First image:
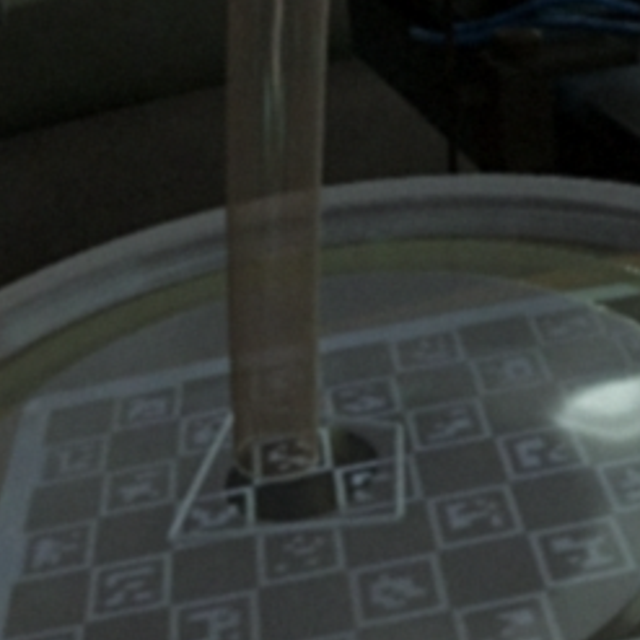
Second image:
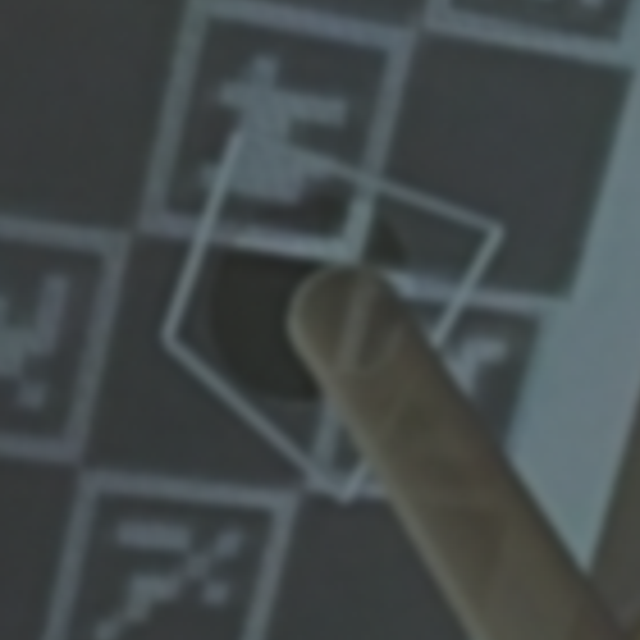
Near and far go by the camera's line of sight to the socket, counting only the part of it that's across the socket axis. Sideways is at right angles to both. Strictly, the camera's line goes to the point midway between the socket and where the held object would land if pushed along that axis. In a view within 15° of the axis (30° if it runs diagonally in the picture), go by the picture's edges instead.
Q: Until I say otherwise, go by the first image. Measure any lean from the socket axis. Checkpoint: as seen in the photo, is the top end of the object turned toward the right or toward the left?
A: right

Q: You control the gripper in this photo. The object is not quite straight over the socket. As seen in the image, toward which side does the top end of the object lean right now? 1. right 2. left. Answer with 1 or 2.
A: 1
